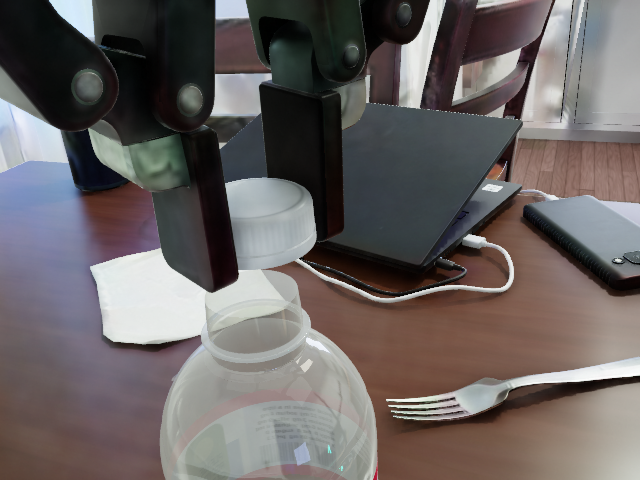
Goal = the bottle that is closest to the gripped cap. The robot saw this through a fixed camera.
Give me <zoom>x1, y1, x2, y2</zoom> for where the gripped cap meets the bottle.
<zoom>150, 150, 400, 400</zoom>
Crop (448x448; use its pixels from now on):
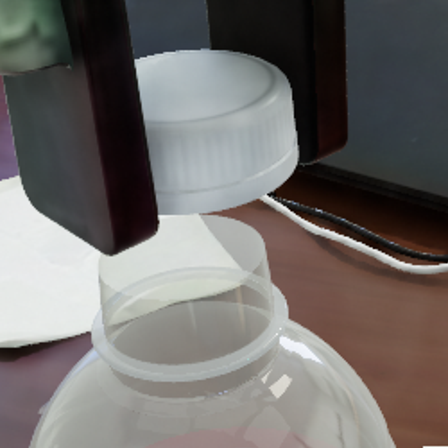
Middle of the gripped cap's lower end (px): (193, 164)
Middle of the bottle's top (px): (181, 254)
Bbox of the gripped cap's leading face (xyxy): [87, 119, 298, 216]
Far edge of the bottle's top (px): (177, 215)
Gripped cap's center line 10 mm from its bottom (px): (185, 97)
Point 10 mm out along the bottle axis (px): (173, 193)
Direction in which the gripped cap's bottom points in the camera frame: [0.05, 0.89, 0.45]
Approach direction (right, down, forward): [0.07, 0.90, 0.43]
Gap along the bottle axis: 17 mm
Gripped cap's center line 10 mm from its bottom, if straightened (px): (185, 96)
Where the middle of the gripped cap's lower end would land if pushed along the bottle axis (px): (205, 268)

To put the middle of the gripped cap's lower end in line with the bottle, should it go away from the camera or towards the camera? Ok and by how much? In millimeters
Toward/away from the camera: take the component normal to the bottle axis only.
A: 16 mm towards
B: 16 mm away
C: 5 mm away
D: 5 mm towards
C

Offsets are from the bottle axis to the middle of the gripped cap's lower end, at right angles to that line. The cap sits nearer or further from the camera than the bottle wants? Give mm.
Nearer, 5 mm.
